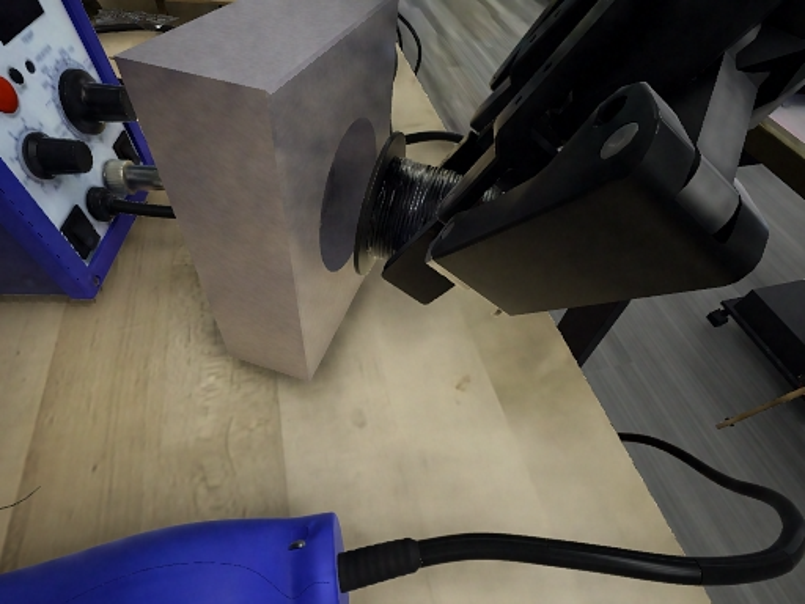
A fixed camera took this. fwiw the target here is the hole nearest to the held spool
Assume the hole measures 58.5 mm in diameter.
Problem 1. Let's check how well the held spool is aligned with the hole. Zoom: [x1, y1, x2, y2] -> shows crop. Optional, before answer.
[190, 20, 480, 310]
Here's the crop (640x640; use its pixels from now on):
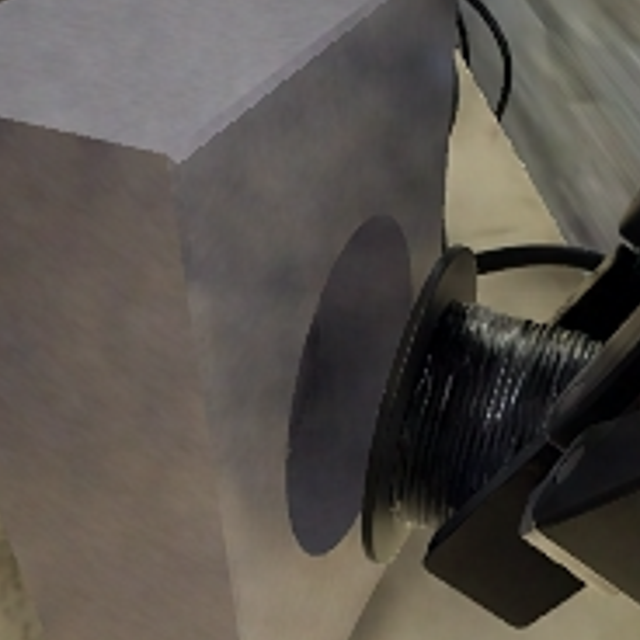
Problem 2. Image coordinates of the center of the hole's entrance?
(356, 393)
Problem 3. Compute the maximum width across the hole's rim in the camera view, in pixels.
348 px
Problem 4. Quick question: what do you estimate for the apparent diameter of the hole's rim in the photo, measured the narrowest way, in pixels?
105 px
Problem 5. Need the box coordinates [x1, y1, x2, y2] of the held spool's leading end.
[360, 243, 467, 562]
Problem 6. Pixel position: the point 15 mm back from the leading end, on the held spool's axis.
(500, 434)
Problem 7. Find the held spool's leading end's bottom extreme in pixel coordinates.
(375, 562)
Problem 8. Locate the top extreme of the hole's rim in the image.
(394, 218)
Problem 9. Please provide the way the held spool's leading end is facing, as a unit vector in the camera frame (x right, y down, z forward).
[-0.95, -0.30, 0.08]
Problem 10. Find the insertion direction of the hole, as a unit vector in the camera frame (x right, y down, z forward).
[-0.95, -0.27, 0.13]
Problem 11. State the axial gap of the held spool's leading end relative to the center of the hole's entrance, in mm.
11 mm
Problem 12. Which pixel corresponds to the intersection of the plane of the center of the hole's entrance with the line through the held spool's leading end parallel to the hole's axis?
(357, 394)
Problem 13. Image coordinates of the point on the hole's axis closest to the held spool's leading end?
(417, 408)
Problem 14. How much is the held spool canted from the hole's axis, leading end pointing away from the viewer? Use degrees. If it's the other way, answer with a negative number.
-2
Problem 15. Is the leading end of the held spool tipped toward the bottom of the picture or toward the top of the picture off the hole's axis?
Up
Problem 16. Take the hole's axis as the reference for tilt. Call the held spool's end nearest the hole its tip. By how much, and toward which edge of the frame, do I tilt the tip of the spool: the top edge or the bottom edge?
2° toward the bottom edge
